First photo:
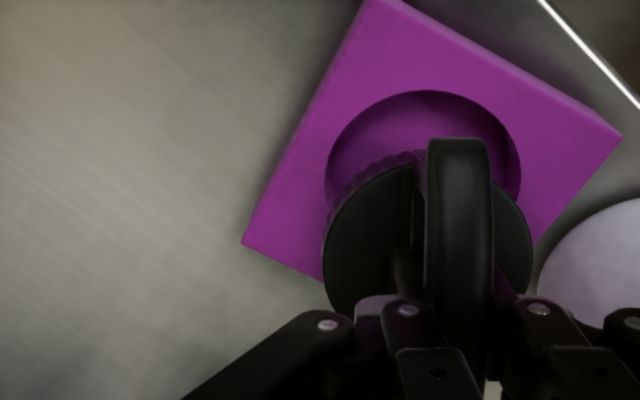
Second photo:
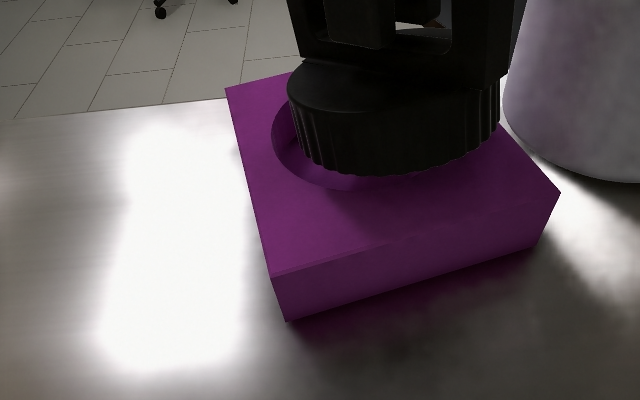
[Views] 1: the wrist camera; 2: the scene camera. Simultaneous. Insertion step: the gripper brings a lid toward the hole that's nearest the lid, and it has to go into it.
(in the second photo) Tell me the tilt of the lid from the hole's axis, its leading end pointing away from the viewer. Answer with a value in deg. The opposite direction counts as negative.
-12
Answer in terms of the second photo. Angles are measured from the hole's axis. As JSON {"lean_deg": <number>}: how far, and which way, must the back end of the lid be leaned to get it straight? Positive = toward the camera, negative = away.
{"lean_deg": 12}
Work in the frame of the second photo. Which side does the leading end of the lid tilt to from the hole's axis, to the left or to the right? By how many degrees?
7° right
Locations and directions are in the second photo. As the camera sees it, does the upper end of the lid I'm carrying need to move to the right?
Yes
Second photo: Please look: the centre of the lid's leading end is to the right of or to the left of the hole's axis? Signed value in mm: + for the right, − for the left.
13.3
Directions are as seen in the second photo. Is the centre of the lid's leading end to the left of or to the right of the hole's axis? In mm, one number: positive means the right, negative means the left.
13.3
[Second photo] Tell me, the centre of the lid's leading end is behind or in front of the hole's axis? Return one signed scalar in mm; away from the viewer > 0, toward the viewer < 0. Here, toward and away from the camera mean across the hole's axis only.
-12.7
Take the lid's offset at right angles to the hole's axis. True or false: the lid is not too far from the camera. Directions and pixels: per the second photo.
True
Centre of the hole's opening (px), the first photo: (420, 184)
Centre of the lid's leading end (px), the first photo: (418, 245)
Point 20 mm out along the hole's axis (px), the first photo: (425, 211)
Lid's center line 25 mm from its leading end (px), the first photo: (430, 270)
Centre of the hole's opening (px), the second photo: (358, 124)
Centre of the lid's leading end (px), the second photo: (394, 121)
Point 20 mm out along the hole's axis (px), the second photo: (356, 81)
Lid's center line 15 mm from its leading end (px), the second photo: (389, 81)
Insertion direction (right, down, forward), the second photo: [0.10, 0.65, 0.75]
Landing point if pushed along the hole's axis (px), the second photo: (393, 145)
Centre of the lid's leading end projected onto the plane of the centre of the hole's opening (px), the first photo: (415, 229)
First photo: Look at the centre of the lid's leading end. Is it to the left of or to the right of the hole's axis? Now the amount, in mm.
4.3 mm left
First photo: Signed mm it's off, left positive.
4.3 mm
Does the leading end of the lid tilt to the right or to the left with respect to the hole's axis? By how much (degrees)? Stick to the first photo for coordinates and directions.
6° left
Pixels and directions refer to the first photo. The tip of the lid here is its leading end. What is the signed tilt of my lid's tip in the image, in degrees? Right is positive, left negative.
-6°
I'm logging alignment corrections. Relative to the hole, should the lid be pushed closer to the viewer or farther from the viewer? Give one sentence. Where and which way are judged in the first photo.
It should be pushed closer to the viewer.
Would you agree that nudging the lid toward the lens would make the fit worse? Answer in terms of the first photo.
No
